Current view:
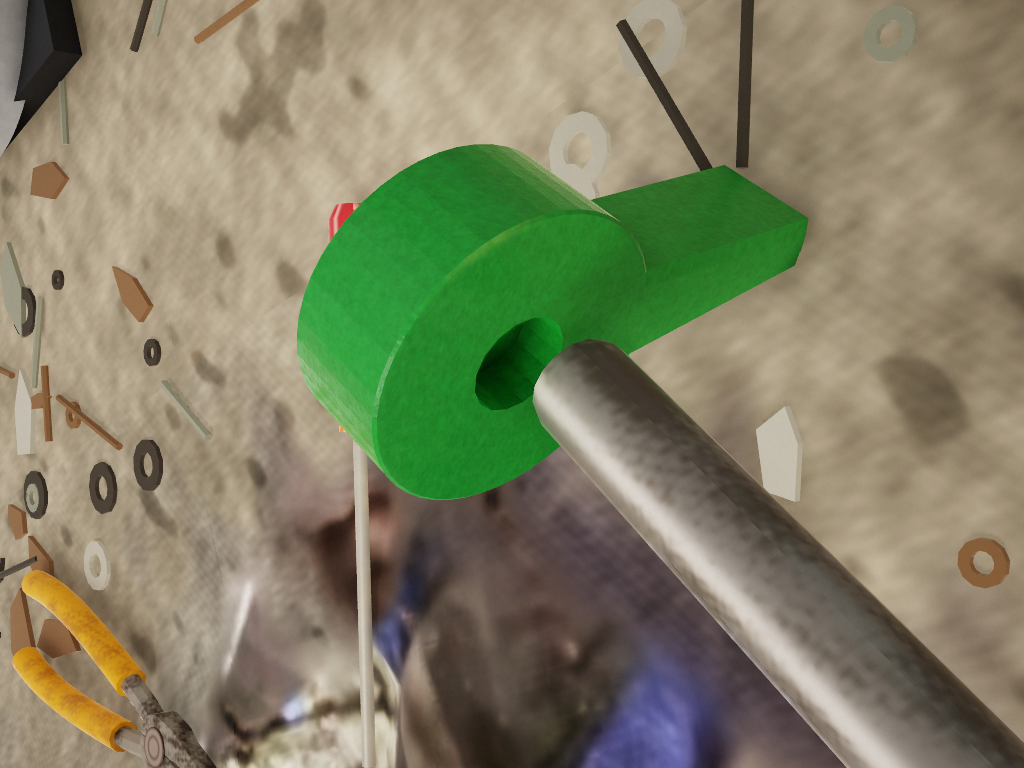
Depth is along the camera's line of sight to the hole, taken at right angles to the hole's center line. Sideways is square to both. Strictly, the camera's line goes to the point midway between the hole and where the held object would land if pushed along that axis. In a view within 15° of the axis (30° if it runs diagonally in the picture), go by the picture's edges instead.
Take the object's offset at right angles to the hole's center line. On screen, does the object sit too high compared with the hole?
Yes
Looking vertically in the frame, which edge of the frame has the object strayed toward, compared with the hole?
The top edge
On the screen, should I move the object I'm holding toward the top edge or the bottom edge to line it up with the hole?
bottom
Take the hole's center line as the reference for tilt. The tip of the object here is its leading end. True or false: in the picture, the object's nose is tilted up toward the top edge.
True
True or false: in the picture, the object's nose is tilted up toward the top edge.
True
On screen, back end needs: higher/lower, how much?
Higher, 4.3°
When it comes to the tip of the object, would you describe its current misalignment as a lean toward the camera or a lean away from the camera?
Away
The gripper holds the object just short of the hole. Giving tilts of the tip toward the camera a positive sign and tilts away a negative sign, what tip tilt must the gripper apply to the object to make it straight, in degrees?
+3.6°
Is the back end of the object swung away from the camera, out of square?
No
